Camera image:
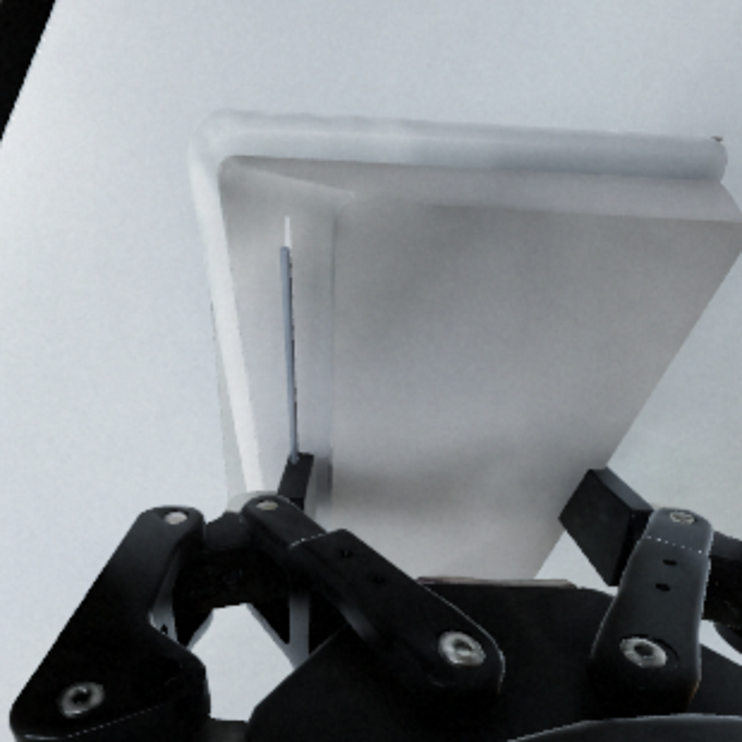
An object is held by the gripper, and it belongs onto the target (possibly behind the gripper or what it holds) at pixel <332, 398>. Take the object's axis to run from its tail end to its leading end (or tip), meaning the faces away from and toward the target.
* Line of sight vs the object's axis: 48 deg
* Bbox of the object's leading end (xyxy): [177, 105, 728, 580]
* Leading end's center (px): (402, 442)

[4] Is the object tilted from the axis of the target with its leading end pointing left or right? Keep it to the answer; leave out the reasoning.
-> Right

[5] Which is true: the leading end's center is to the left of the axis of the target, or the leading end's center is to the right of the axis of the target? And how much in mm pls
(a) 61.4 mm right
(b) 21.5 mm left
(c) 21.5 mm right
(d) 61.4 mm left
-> c

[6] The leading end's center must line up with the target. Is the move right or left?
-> Left

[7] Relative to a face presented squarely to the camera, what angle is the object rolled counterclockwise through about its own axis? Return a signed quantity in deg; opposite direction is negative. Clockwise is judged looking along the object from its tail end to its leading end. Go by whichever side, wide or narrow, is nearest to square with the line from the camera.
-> -10

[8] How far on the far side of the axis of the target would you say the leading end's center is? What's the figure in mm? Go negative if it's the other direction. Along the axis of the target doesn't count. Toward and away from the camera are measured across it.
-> -1.8

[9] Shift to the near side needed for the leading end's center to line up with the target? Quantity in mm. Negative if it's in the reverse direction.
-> -1.8
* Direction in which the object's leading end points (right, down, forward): [0.00, -0.80, 0.60]

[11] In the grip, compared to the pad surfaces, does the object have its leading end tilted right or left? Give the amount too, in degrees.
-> Left, 1 deg
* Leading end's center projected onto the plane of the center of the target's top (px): (384, 384)

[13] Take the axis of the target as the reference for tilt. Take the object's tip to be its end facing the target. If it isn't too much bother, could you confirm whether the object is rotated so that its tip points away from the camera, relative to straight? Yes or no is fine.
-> No

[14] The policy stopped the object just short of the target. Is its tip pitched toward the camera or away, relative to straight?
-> Its tip is pitched toward the camera.
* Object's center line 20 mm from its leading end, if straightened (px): (410, 472)

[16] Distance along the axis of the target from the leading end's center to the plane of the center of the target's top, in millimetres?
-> Hard to tell at this size: probably 39 to 62 mm. A closer look would help.
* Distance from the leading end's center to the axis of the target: 21.5 mm
